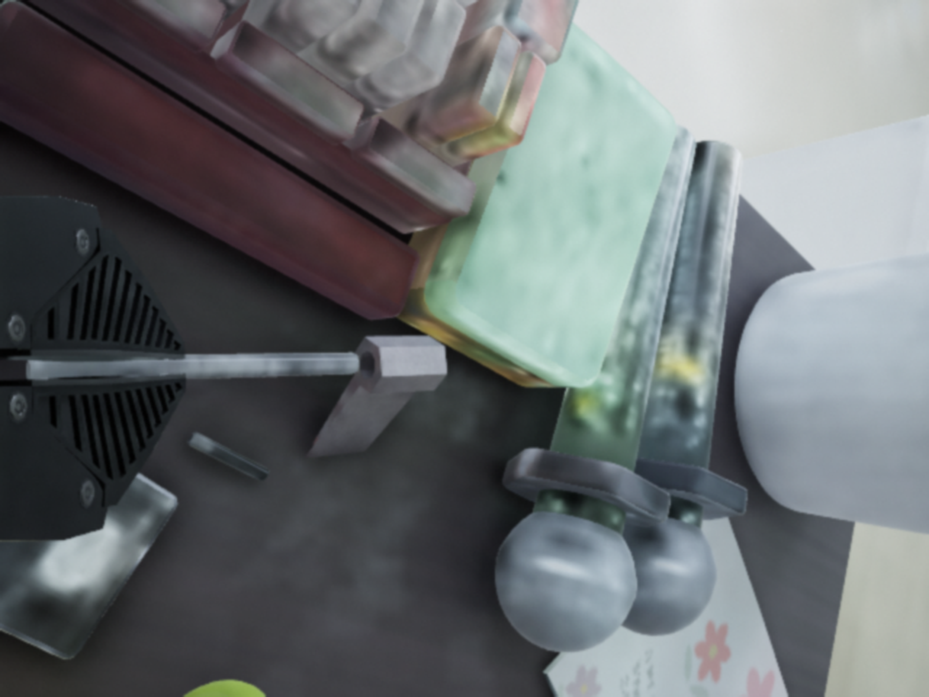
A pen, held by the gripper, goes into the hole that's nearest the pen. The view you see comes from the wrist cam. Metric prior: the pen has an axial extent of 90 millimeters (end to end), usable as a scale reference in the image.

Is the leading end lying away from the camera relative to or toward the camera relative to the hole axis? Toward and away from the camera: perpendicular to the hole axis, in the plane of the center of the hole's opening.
toward
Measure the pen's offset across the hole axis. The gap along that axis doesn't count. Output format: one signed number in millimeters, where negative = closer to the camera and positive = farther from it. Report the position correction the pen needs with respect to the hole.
3.1
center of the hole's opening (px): x=367, y=365
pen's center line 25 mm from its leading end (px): x=280, y=364
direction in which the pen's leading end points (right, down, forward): [0.77, -0.01, 0.64]
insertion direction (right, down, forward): [0.78, -0.02, 0.63]
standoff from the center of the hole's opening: 6.5 mm
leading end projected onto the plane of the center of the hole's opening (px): x=372, y=362
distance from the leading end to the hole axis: 3.2 mm
